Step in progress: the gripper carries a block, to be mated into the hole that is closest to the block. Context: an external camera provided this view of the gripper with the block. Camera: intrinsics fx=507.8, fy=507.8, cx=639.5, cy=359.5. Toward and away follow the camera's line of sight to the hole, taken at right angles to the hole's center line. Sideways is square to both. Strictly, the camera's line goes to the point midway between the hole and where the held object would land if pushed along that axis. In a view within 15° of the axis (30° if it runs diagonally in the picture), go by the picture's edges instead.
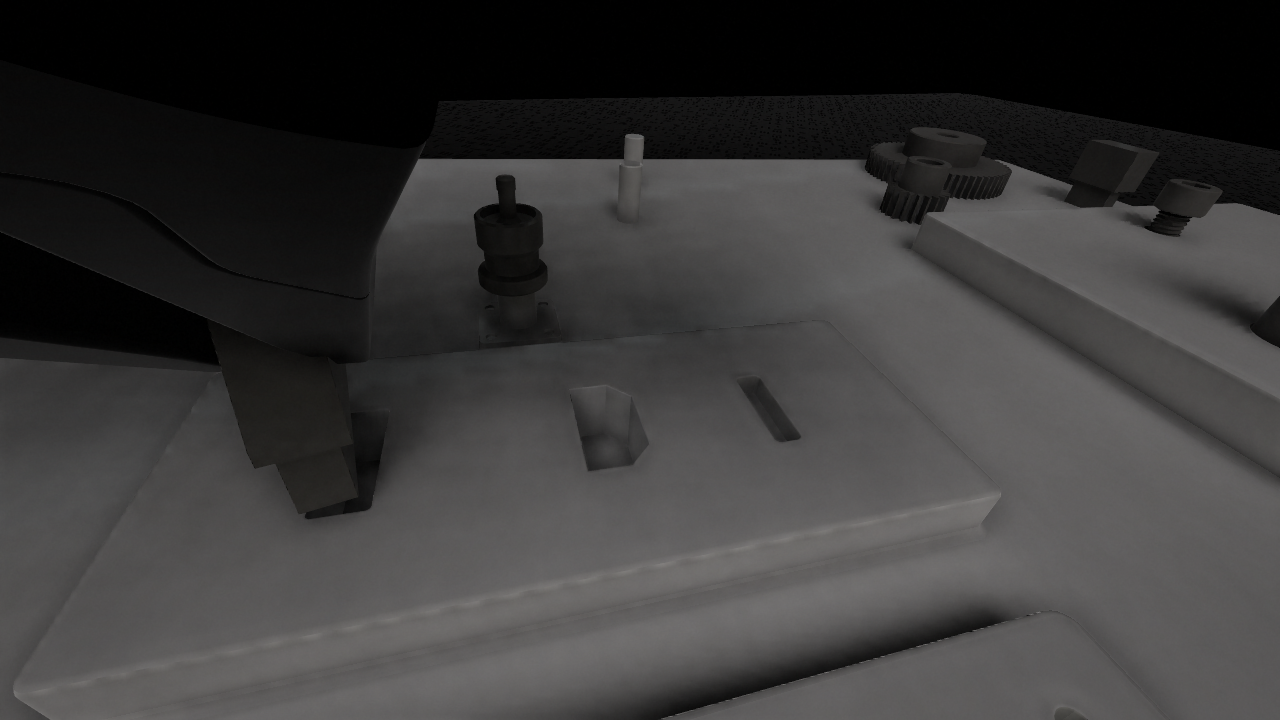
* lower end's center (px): (327, 457)
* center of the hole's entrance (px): (351, 457)
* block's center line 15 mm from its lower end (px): (292, 365)
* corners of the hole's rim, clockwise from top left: (336, 414), (389, 408), (370, 508), (303, 519)
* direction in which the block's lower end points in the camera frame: [-0.06, 0.84, 0.55]
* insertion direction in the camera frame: [-0.07, 0.81, 0.59]
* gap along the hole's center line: 1.8 mm
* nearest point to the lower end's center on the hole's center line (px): (348, 448)
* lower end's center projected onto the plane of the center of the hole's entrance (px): (331, 466)
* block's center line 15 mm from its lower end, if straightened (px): (290, 369)
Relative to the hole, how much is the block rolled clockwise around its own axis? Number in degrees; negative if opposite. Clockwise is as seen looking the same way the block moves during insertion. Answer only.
-13
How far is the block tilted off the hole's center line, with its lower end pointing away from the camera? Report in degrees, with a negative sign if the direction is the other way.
-3
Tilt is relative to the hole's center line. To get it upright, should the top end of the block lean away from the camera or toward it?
toward
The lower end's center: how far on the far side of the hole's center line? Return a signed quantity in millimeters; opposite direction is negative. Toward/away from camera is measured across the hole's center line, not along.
-0.2
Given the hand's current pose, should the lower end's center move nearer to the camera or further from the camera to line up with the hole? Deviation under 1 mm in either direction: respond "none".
none
